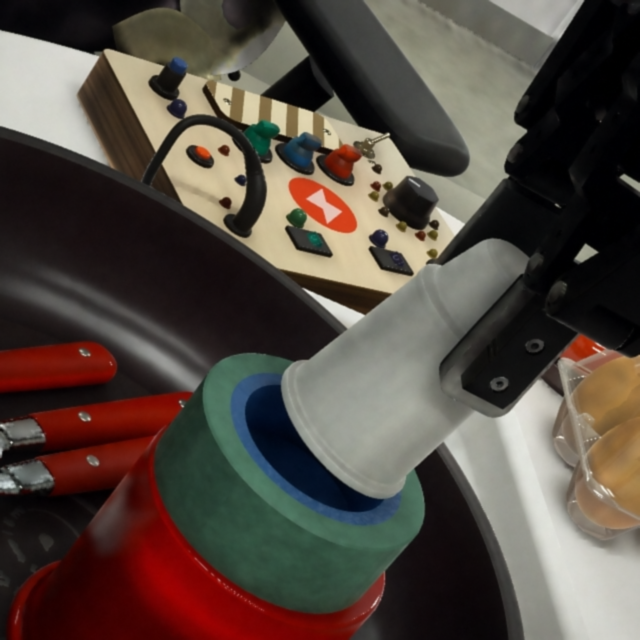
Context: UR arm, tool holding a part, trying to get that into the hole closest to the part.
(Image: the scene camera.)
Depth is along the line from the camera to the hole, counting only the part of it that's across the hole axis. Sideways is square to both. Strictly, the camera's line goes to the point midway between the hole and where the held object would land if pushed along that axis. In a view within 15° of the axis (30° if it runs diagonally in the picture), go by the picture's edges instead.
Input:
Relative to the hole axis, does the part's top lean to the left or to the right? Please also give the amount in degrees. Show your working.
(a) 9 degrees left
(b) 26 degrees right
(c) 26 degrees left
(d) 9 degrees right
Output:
Lower end at (341, 431)
50 mm back along its center line: (469, 321)
If it were straight, that would be at (444, 305)
The difference has a component of 30.6 px to the right
At about 3.75 px/mm, that's 30.6 / 3.75 = 8.2 mm
Its top leans asin(8.2 / 50) = 9° that way, so its lower end points to the left
=> d
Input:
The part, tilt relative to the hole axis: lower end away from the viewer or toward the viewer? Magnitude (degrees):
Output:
Toward, 5 degrees
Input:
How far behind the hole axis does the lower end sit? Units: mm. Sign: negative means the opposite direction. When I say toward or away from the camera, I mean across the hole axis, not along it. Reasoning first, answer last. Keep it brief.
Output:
Lower end at (341, 431), hole at (317, 446)
Gap along the axis ≈ 7.8 mm
Pushed straight in, it lands at (325, 449)
Its miss has a component of 3.0 px away from the viewer
Scale that way ≈ 1.82 px/mm
Offset = 3.0 / 1.82 = 1.6 mm
=> 1.6
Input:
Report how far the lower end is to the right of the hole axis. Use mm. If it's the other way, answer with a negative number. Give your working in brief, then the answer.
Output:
Lower end at (341, 431), hole at (317, 446)
Gap along the axis ≈ 7.8 mm
Pushed straight in, it lands at (325, 449)
Its miss has a component of 8.5 px to the right
Scale that way ≈ 3.55 px/mm
Offset = 8.5 / 3.55 = 2.4 mm
=> 2.4
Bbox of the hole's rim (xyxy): [244, 385, 387, 512]
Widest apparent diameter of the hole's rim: 170 px
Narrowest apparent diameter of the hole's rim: 87 px
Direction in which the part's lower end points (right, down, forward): [-0.69, 0.61, 0.39]
